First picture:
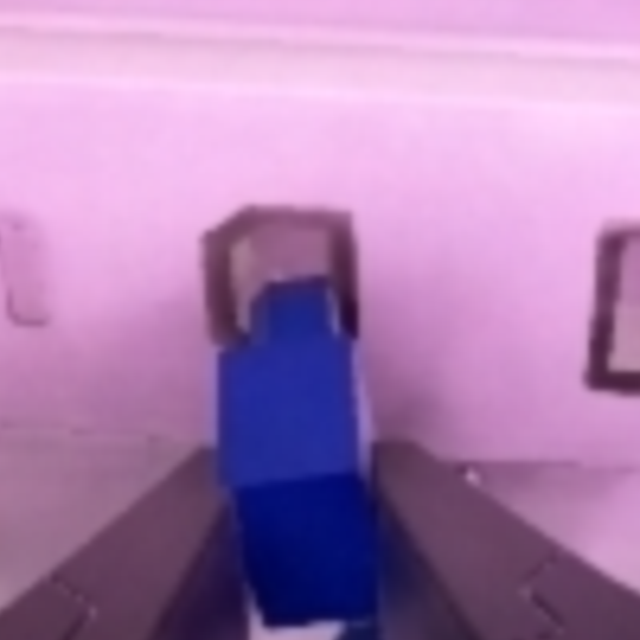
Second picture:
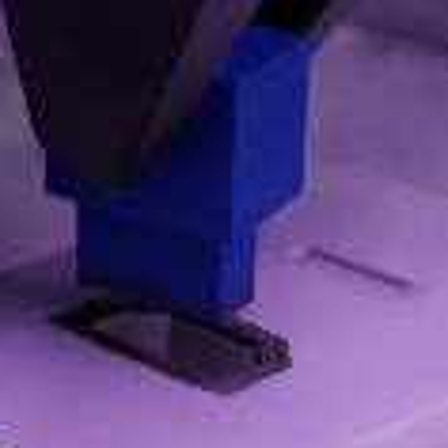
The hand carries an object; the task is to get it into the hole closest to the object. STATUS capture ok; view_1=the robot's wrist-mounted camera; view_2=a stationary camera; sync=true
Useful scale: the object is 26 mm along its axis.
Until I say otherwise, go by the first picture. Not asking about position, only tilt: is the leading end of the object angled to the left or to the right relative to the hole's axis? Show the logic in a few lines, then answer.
Leading end at [301, 340]
20 mm back along its center line: [309, 499]
If it were straight, that would be at [276, 500]
The difference has a component of 32.2 px to the right
At about 11.22 px/mm, that's 32.2 / 11.22 = 2.9 mm
Its tail end leans asin(2.9 / 20) = 8° that way, so its leading end points to the left
=> Left
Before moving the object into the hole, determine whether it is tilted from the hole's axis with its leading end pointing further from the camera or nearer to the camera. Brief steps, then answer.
Leading end at [301, 340]
20 mm back along its center line: [309, 499]
If it were straight, that would be at [276, 500]
The difference has a component of 4.6 px nearer to the camera
At about 6.9 px/mm, that's 4.6 / 6.9 = 0.7 mm
Its tail end leans asin(0.7 / 20) = 2° that way, so its leading end points further from the camera
=> Further
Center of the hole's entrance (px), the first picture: [280, 294]
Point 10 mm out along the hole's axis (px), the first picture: [267, 367]
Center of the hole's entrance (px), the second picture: [180, 336]
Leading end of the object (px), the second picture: [170, 286]
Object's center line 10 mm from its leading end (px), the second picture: [171, 195]
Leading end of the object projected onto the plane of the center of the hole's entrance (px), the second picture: [163, 345]
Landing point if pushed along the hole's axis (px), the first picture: [309, 294]
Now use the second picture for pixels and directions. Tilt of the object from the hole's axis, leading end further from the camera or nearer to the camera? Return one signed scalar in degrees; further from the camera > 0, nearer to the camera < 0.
7
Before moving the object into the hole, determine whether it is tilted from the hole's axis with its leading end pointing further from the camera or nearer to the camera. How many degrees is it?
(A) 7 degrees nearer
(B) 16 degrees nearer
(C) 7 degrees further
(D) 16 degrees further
C
